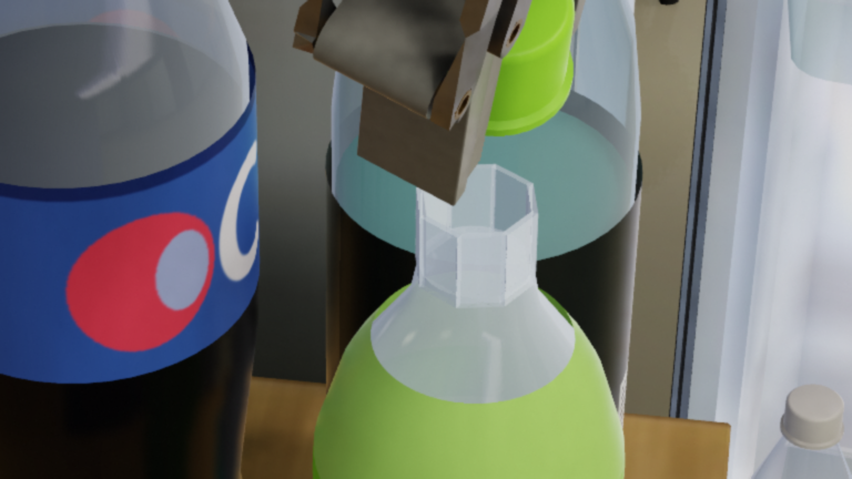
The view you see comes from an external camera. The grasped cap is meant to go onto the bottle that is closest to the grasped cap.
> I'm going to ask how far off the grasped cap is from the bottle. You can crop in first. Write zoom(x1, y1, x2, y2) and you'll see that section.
zoom(330, 0, 760, 430)
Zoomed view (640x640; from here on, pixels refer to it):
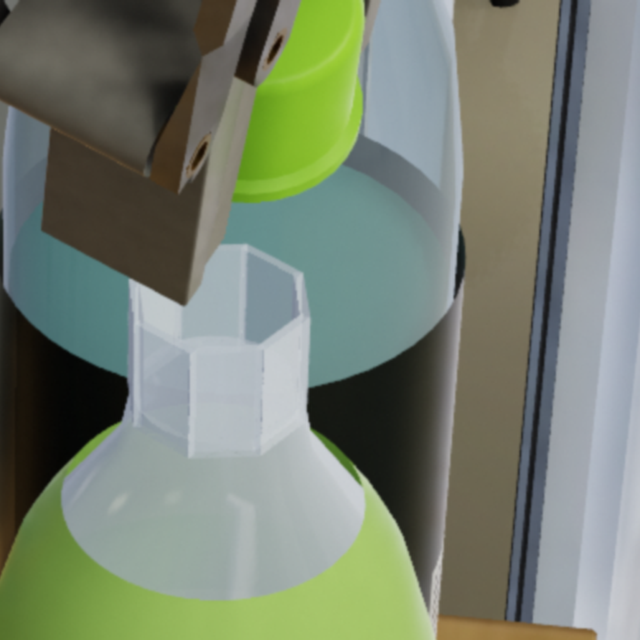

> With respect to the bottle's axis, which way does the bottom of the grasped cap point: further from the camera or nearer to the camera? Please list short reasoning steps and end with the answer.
Bottom at (241, 105)
10 mm back along its center line: (246, 60)
If it were straight, that would be at (243, 45)
The difference has a component of 12.1 px nearer to the camera
At about 4.25 px/mm, that's 12.1 / 4.25 = 2.8 mm
Its back end leans asin(2.8 / 10) = 16° that way, so its bottom points further from the camera
Answer: Further

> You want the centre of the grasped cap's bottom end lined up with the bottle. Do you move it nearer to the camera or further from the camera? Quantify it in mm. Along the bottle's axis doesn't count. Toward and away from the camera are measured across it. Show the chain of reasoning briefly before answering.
Bottom at (241, 105), bottle at (219, 297)
Gap along the axis ≈ 38.2 mm
Pushed straight on, it lands at (232, 325)
Its miss has a component of 27.7 px nearer to the camera
Scale that way ≈ 4.34 px/mm
Offset = 27.7 / 4.34 = 6.4 mm
Answer: Further, 6.4 mm
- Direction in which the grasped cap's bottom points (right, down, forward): [-0.05, 0.57, 0.82]
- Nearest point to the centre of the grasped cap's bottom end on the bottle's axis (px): (227, 78)
